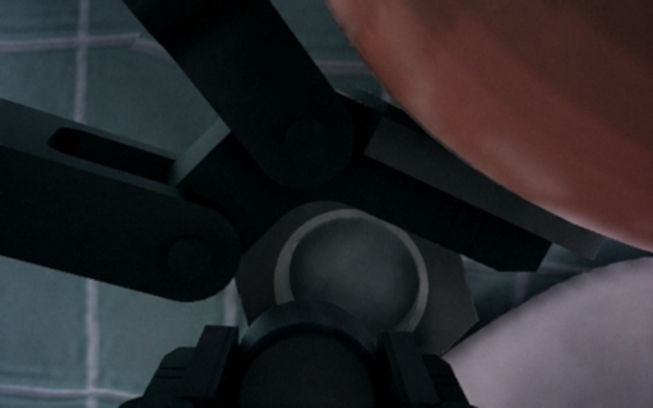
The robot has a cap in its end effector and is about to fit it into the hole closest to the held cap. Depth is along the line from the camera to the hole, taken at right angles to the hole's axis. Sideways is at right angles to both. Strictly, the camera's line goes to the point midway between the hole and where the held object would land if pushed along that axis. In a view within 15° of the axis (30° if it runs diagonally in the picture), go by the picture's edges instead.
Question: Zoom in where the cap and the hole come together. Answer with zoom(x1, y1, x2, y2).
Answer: zoom(130, 28, 510, 408)
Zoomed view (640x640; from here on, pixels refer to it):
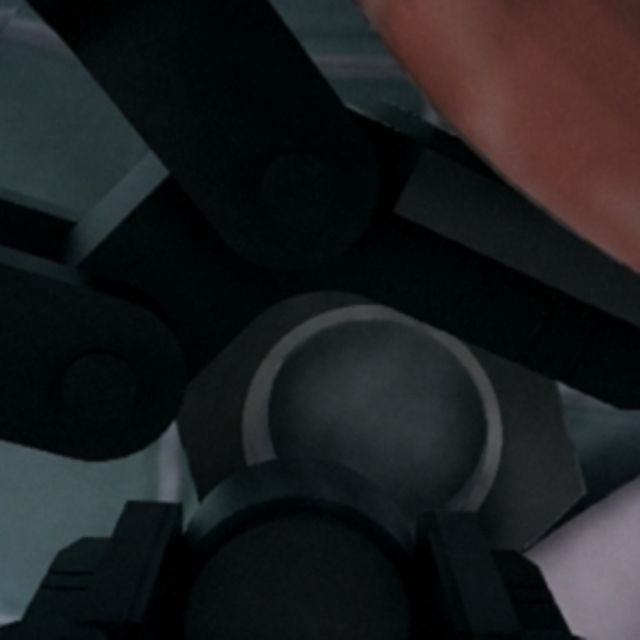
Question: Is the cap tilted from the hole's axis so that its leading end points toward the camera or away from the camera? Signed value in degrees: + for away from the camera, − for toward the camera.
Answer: -0.7
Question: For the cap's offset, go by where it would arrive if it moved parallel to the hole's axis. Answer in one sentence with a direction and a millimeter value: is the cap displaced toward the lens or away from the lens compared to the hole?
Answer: It is displaced 18 mm away from the lens.
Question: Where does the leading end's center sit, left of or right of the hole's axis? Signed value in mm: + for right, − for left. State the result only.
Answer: -2
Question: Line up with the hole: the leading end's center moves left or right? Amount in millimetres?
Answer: Right, 2 mm
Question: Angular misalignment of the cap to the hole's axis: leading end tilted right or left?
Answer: Left
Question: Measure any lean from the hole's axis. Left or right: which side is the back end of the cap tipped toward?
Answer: Right
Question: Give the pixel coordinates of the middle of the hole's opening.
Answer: (370, 434)
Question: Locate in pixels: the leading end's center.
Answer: (297, 569)
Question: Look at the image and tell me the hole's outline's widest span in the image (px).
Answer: 234 px
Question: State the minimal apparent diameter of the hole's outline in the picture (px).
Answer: 226 px
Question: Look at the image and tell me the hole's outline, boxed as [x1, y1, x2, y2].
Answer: [256, 318, 487, 547]
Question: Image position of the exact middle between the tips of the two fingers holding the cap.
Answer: (297, 598)
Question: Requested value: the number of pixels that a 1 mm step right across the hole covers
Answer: 7.4
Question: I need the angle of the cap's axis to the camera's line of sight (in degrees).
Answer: 23.1°
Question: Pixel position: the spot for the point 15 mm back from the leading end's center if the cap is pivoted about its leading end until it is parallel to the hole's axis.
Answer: (279, 612)
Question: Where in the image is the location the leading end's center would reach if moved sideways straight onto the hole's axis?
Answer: (363, 452)
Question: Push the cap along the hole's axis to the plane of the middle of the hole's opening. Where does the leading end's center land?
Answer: (308, 544)
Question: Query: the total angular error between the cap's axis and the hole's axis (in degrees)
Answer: 9.4°
